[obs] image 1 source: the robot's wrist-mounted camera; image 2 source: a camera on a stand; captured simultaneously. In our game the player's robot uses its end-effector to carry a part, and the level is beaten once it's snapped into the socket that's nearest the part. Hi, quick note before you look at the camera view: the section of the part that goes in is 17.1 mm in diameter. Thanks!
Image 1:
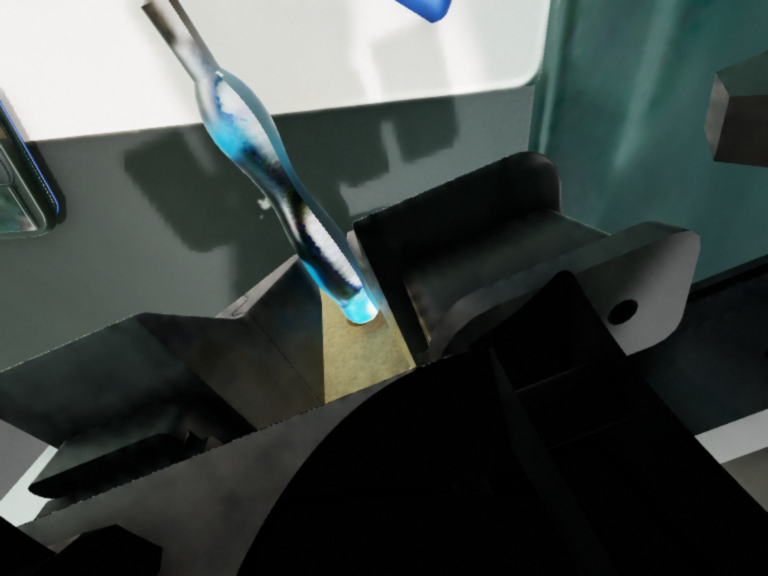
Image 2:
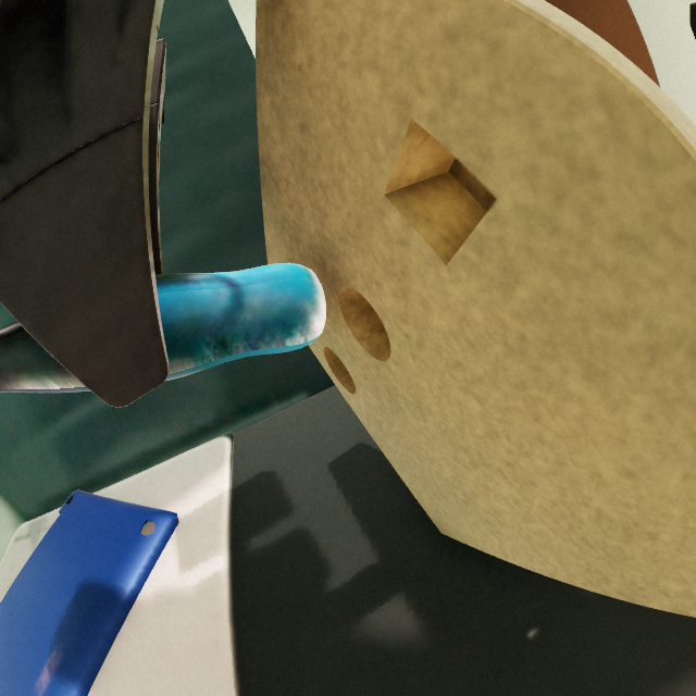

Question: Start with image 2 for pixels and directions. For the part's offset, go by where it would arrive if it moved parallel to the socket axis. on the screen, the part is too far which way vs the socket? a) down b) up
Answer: b
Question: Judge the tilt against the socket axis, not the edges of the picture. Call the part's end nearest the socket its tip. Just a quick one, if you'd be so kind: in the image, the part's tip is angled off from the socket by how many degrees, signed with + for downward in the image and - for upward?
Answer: +20°
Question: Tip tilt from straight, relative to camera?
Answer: 9° away from the camera.
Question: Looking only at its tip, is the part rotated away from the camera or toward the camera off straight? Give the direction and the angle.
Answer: Away from the camera, 9°
